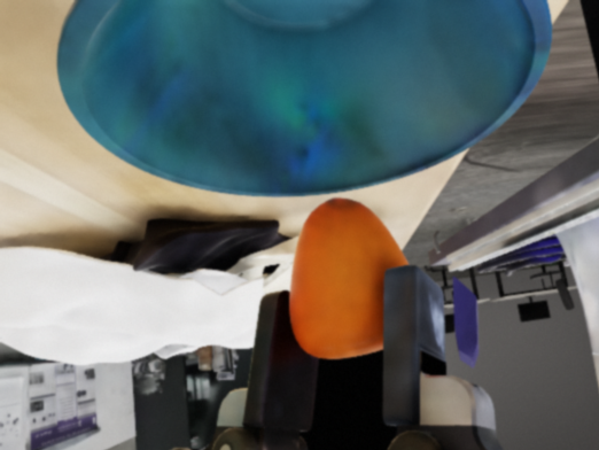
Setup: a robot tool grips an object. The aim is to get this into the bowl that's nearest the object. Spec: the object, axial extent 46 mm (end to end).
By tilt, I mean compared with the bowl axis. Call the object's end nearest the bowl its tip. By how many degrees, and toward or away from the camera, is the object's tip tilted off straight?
4 degrees, toward the camera.
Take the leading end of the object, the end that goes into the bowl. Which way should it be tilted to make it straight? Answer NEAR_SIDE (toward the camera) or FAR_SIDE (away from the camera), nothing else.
FAR_SIDE
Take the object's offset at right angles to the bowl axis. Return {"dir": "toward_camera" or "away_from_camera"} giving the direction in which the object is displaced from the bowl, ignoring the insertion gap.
{"dir": "away_from_camera"}
